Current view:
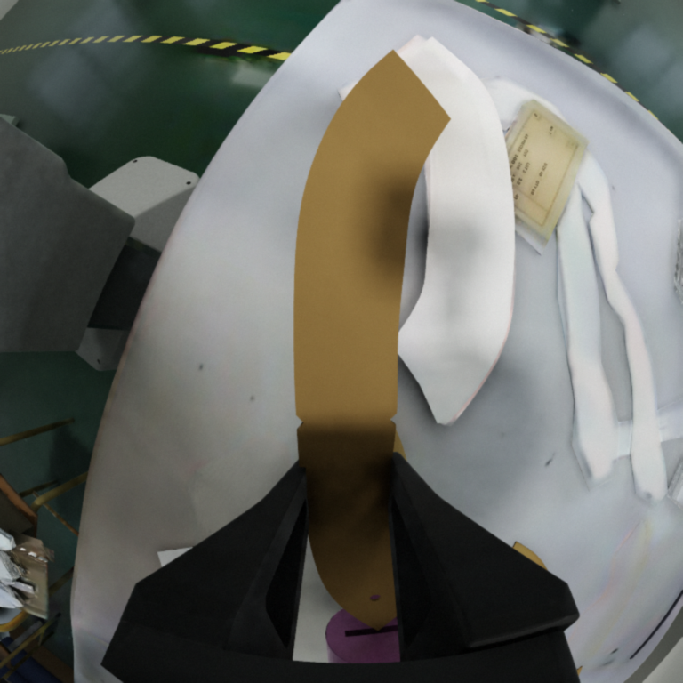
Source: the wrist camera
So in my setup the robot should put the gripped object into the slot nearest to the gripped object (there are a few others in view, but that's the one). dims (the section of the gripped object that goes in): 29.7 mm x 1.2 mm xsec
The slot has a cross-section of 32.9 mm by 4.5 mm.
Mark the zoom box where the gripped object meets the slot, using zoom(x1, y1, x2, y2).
zoom(280, 470, 470, 660)
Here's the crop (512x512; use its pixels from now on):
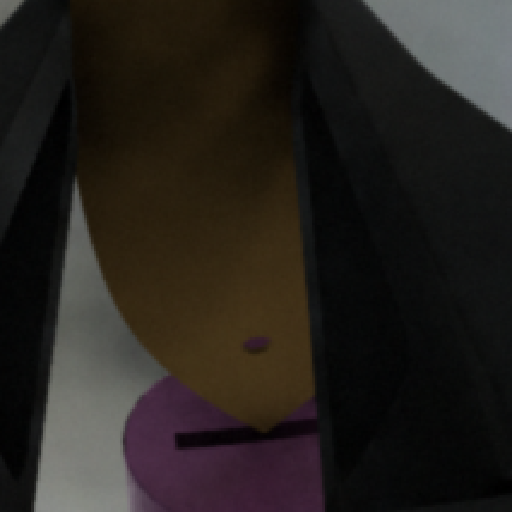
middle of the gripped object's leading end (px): (263, 431)
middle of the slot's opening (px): (266, 432)
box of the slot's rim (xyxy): [174, 412, 357, 449]
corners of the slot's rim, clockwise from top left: (174, 433), (351, 412), (357, 427), (176, 449)
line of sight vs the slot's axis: 42°
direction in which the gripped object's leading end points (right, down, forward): [0.00, 0.98, 0.18]
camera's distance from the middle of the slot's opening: 18.8 cm
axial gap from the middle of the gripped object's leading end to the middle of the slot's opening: 0.003 m
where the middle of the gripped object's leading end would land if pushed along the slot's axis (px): (263, 442)
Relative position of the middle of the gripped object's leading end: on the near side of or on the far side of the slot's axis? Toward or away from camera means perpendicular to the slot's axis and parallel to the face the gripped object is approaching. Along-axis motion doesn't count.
near side
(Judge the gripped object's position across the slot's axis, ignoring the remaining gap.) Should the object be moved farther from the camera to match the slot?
Yes
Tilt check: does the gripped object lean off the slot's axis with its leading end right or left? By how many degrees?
2° left
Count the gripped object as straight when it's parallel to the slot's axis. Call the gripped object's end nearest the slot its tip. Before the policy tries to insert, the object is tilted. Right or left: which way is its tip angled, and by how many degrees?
Left, 2 degrees
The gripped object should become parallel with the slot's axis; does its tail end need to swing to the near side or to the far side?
far side
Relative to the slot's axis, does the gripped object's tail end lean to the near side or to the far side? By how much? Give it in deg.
11° to the near side
